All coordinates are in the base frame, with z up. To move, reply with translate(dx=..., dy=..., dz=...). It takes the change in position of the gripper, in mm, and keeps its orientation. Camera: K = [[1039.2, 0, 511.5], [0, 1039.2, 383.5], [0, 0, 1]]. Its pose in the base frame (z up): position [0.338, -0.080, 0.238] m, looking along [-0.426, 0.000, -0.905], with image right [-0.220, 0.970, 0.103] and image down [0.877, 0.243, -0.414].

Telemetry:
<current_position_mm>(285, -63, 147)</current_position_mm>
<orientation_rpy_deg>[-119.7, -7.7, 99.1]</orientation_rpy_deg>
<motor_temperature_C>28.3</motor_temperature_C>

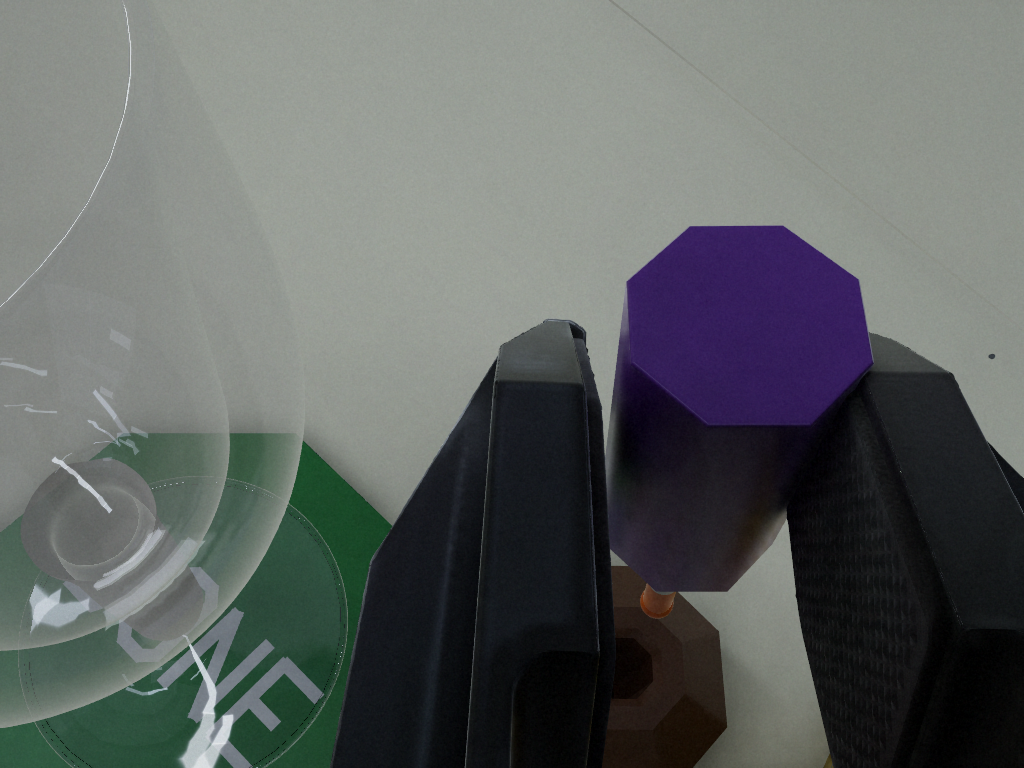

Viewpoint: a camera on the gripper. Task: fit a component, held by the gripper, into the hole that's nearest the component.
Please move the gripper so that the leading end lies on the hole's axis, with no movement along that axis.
translate(dx=-1, dy=6, dz=0)

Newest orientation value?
[-119.7, -7.7, 99.1]
